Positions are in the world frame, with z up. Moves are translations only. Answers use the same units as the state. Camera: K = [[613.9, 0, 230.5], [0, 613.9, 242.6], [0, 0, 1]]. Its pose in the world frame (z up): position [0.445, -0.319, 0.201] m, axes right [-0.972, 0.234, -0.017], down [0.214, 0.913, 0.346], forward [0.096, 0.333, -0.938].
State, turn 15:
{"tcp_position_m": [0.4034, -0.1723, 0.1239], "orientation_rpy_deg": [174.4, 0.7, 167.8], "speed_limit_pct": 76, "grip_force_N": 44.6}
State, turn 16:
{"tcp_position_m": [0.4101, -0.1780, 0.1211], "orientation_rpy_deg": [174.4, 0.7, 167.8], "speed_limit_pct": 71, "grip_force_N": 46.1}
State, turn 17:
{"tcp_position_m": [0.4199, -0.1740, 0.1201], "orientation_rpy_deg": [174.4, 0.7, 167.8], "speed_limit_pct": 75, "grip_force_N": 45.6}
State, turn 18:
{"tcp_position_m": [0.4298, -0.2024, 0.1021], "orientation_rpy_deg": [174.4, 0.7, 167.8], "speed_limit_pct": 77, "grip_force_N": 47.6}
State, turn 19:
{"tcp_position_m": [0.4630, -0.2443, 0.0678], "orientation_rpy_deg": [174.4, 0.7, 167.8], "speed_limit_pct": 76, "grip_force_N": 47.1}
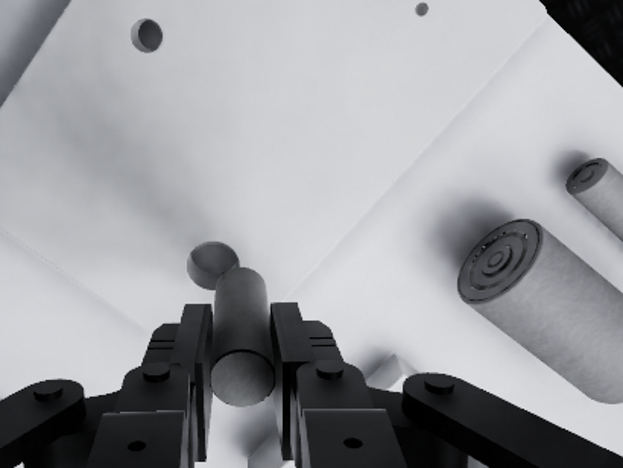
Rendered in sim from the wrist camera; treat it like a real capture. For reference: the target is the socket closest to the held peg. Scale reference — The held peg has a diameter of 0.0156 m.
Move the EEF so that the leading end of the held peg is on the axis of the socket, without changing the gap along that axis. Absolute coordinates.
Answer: [0.4709, -0.2498, 0.0678]

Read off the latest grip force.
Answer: 47.1 N

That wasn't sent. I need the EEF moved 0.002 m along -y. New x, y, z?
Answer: [0.4630, -0.2463, 0.0678]
